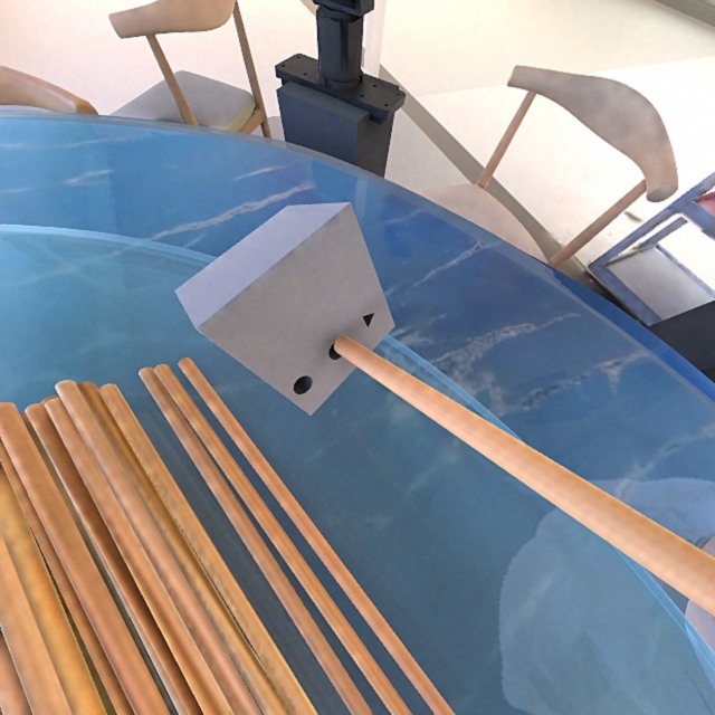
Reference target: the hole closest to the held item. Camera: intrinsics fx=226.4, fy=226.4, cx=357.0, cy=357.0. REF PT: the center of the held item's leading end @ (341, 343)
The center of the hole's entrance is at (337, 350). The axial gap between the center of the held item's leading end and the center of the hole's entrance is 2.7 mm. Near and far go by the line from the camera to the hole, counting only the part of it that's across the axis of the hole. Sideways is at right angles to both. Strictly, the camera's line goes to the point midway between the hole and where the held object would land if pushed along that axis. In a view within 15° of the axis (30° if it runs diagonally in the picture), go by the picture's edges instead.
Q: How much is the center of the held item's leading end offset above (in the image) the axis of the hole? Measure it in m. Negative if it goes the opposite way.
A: 0.0030
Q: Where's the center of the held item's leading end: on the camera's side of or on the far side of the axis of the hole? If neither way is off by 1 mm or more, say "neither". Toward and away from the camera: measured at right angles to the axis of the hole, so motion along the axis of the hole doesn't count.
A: camera's side
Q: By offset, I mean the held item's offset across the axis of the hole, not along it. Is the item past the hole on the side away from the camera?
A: No
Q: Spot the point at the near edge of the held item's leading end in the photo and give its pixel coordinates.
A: (335, 339)
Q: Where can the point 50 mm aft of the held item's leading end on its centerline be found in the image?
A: (465, 424)
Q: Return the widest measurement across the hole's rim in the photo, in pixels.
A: 20 px
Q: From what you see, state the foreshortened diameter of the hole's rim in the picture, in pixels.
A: 14 px
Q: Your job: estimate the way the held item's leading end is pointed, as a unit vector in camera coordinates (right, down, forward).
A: [-0.64, -0.42, 0.64]
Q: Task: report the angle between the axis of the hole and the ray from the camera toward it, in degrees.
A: 45 degrees
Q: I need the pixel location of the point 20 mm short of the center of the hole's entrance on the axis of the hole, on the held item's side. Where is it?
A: (371, 373)
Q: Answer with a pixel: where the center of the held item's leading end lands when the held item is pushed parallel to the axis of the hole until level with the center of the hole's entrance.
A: (336, 341)
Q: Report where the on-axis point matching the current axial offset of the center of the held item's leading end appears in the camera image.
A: (341, 353)
